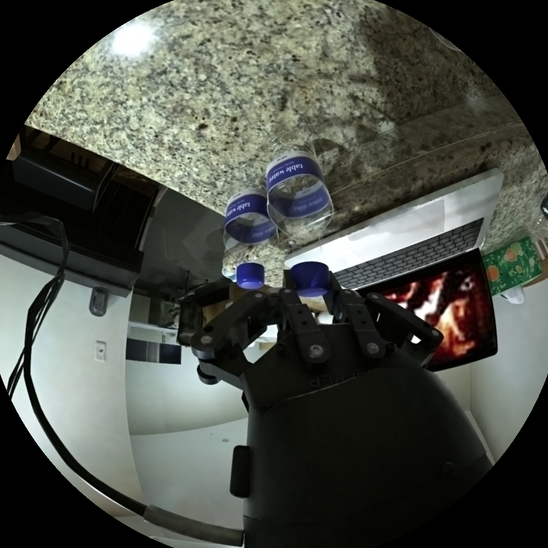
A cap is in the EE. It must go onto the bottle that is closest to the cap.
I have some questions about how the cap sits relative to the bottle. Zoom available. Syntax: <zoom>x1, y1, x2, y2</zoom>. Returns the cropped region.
<zoom>250, 220, 350, 320</zoom>
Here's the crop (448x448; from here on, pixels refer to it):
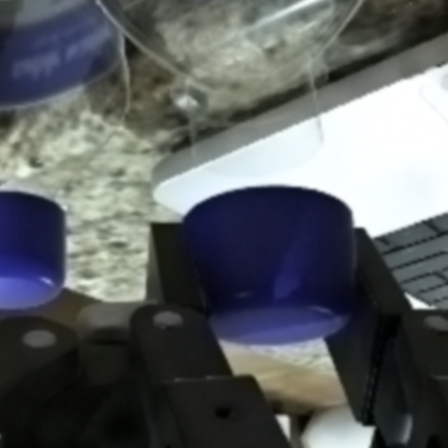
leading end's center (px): [267, 221]
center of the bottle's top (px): [258, 147]
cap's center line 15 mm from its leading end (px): [271, 300]
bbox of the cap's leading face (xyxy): [182, 184, 353, 253]
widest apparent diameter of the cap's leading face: 170 px
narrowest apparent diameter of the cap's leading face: 70 px
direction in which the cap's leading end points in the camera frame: [0.03, -0.92, 0.38]
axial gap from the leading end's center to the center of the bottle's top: 16.4 mm
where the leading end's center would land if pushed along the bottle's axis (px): [257, 142]
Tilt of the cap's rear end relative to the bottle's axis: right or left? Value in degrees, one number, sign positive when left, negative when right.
4
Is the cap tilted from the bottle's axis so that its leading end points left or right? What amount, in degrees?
4° right
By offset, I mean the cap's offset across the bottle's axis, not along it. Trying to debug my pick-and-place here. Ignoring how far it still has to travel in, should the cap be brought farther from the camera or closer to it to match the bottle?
Farther
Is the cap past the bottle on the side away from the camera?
No
